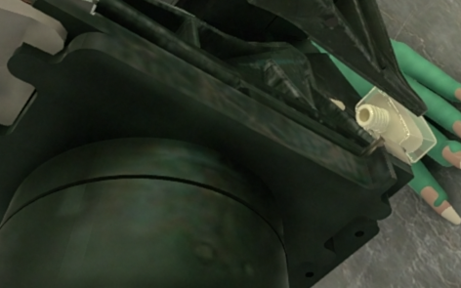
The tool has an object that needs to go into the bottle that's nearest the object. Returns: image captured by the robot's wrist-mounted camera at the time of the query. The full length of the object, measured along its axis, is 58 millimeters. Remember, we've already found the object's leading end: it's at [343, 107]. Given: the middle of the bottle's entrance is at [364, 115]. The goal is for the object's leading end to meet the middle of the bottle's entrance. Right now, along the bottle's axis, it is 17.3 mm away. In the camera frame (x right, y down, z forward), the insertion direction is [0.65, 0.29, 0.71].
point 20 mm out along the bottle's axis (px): [339, 105]
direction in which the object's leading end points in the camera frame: [0.67, 0.30, 0.68]
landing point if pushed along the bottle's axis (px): [364, 115]
